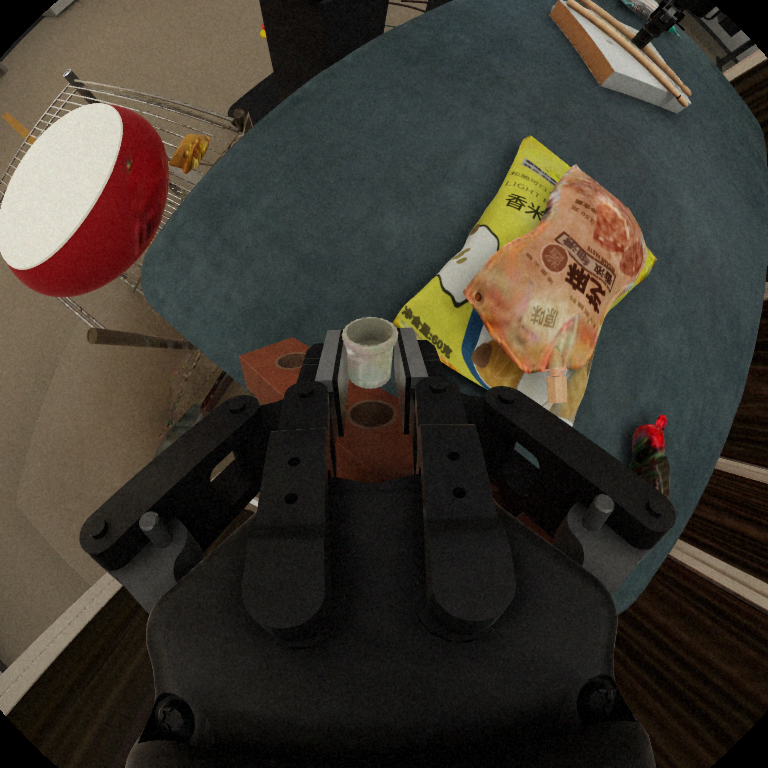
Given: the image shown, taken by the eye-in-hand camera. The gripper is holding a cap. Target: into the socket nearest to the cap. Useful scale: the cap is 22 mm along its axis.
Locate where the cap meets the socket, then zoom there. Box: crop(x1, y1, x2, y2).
crop(330, 300, 490, 460)
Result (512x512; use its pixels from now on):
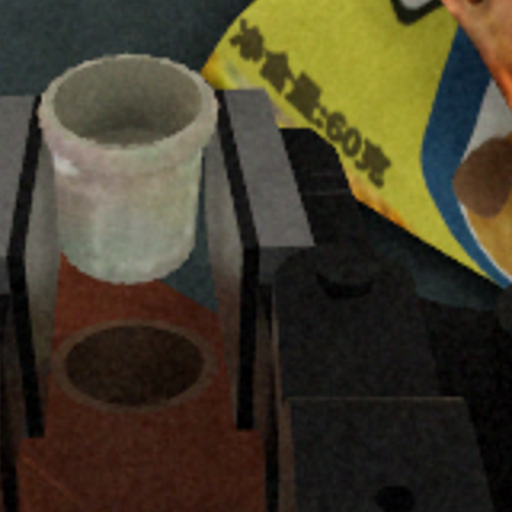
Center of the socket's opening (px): (133, 363)
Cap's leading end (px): (127, 245)
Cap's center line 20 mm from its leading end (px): (122, 113)
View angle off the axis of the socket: 54 degrees
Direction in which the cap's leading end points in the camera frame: [0.00, 0.72, 0.69]
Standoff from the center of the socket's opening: 17.5 mm
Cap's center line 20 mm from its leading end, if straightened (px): (121, 94)
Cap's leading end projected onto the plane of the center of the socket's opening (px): (132, 362)
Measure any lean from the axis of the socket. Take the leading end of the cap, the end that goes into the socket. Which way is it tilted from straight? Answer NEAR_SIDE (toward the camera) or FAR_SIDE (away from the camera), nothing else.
FAR_SIDE
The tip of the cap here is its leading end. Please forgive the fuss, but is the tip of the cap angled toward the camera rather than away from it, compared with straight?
No
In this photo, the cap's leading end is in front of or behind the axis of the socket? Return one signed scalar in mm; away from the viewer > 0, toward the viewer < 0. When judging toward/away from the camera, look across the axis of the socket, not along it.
0.3
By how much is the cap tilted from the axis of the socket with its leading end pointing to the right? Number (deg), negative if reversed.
0
